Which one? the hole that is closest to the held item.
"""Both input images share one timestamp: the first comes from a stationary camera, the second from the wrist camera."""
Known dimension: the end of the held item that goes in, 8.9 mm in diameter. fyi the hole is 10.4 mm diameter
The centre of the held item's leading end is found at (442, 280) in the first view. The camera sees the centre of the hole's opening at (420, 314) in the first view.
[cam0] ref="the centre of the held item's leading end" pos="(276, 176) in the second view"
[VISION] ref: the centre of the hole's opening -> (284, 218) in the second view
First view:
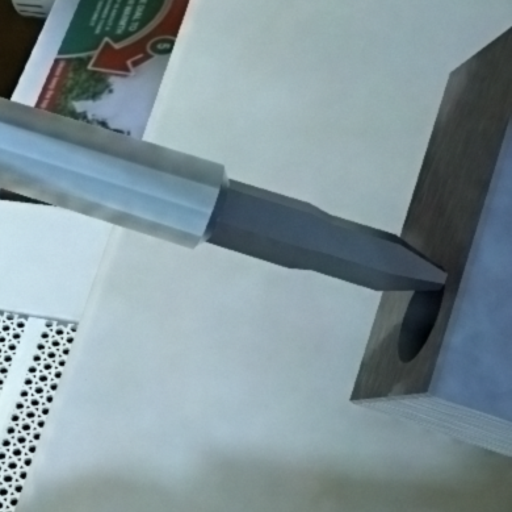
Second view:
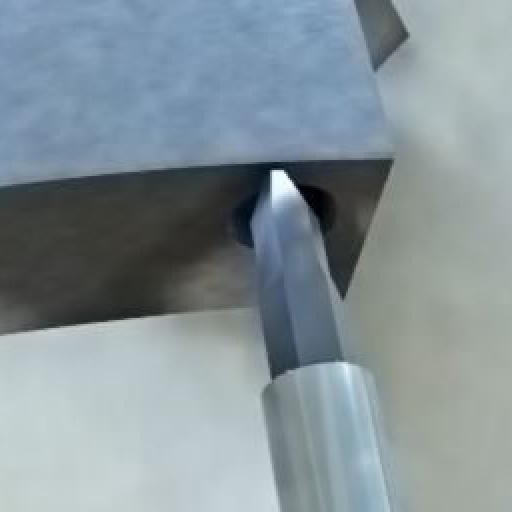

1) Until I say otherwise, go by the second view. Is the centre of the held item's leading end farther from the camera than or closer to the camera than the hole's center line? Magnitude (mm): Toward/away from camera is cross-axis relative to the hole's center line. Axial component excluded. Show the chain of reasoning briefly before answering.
The second view: leading end at (276, 176), hole at (284, 218)
The first view: leading end at (442, 280), hole at (420, 314)
Let g be the gap along the axis, d the offset away from the second view's camera, and s the offset to the right in the second view
s ≈ 0.0 mm
In the second view it looks -3.8 mm out along the axis: 0.81 g + 0.58 d = -3.8
In the first view it looks -0.7 mm out along the axis: 0.97 g + 0.24 d - 0.11 s = -0.7
Solving: g = 1.4 mm, d = -8.5 mm
Answer: Closer, 8.5 mm
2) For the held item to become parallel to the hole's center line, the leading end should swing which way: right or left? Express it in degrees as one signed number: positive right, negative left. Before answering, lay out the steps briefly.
Leading end at (276, 176)
30 mm back along its center line: (335, 487)
If it were straight, that would be at (337, 487)
The difference has a component of 2.2 px left
At about 13.36 px/mm, that's 2.2 / 13.36 = 0.2 mm
Its back end leans asin(0.2 / 30) = 0° that way
Answer: 0
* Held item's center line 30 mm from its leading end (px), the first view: (123, 180)
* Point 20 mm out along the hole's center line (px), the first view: (215, 249)
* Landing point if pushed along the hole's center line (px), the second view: (273, 165)
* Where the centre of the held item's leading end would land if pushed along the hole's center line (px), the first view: (458, 284)
